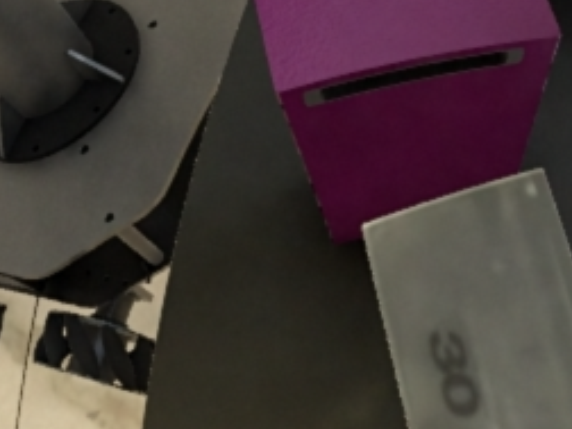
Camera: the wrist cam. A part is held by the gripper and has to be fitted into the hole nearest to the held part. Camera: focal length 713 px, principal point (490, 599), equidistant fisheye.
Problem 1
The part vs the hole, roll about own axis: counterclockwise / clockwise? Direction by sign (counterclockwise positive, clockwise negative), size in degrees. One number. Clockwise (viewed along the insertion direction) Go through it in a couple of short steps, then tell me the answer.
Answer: Across its leading end, its midline runs from (362, 226) to (543, 168)
Matched to the hole, that would run from (356, 216) to (543, 179)
So it's rolled about 14° counterclockwise
So: 14

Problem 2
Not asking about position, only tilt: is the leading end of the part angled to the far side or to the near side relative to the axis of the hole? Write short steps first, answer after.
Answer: Leading end at (450, 195)
30 mm back along its center line: (489, 334)
If it were straight, that would be at (491, 339)
The difference has a component of 4.0 px to the near side
At about 1.03 px/mm, that's 4.0 / 1.03 = 3.9 mm
Its rear end leans asin(3.9 / 30) = 7° that way, so its leading end points to the far side
So: far side

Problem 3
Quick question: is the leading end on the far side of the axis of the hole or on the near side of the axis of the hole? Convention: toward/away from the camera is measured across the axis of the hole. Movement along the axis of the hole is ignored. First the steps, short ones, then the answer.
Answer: Leading end at (450, 195), hole at (414, 73)
Gap along the axis ≈ 32.4 mm
Pushed straight in, it lands at (411, 64)
Its miss has a component of 9.6 px to the near side
Scale that way ≈ 2.47 px/mm
Offset = 9.6 / 2.47 = 3.9 mm
So: near side

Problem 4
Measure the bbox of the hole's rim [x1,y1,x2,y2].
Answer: [318, 50, 508, 102]

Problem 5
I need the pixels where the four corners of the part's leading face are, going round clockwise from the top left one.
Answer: (360, 223), (542, 165), (543, 170), (363, 228)

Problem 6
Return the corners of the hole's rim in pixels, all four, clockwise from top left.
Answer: (318, 89), (508, 50), (506, 63), (322, 102)

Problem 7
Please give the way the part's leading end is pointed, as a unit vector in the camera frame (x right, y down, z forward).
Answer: [-0.24, -0.97, -0.04]

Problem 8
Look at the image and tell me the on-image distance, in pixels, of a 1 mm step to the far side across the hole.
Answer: 2.4

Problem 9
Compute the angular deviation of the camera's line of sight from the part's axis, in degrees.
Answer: 60°
